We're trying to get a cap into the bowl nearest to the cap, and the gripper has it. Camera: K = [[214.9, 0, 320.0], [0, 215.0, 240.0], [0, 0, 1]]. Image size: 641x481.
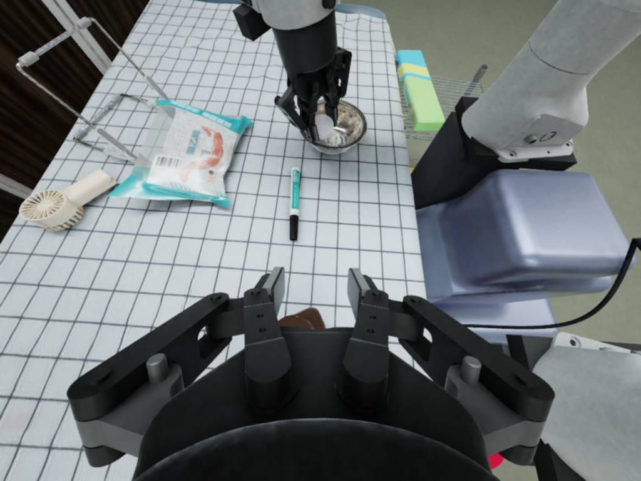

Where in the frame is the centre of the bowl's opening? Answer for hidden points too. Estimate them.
[333, 123]
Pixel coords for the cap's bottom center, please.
[321, 129]
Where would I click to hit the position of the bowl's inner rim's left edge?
[302, 120]
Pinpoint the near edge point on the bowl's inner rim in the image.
[331, 147]
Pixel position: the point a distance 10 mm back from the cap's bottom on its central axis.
[322, 125]
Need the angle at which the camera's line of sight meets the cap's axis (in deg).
36°
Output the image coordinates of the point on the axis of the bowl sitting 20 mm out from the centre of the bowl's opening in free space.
[333, 113]
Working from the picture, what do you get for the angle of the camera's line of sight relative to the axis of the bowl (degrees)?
50°
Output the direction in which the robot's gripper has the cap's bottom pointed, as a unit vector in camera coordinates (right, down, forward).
[-0.02, 0.16, 0.99]
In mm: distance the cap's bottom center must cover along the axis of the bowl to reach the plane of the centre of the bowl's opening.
10 mm
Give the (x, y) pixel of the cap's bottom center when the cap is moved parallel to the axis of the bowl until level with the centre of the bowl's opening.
[321, 134]
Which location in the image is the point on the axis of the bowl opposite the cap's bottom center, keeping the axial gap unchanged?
[333, 118]
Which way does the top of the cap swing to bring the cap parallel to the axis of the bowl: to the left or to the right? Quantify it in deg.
0°
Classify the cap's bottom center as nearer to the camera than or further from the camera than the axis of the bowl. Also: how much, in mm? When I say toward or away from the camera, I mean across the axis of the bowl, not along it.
Unclear from this view: probably between 37 mm nearer and 25 mm nearer. I'd look again from closer, or from another side.
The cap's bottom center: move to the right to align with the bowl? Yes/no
Yes
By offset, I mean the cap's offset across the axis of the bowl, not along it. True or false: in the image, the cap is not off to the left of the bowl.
False
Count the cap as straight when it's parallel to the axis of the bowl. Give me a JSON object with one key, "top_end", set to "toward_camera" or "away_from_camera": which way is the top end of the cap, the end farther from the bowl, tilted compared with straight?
{"top_end": "toward_camera"}
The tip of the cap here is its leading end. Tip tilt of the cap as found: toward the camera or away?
As found, the tip is tilted 12° away from the camera.
